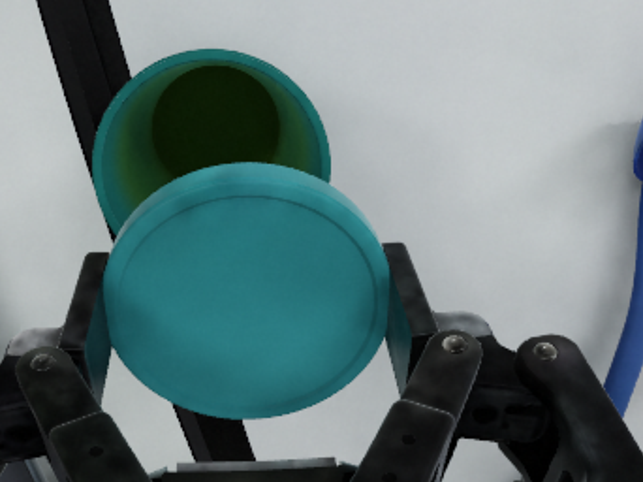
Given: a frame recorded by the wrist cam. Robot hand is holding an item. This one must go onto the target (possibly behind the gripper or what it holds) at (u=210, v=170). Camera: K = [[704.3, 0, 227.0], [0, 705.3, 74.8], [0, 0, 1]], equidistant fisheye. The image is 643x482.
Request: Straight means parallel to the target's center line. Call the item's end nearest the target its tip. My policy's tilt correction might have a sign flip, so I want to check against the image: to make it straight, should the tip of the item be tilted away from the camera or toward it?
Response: The tip should be tilted away from the camera.
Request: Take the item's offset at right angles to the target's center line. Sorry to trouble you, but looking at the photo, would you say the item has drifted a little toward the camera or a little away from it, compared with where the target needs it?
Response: away
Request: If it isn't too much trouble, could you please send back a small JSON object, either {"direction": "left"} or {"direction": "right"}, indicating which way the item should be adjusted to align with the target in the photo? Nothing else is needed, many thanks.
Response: {"direction": "left"}
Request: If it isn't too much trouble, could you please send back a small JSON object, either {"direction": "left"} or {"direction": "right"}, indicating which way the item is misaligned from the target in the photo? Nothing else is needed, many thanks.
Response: {"direction": "right"}
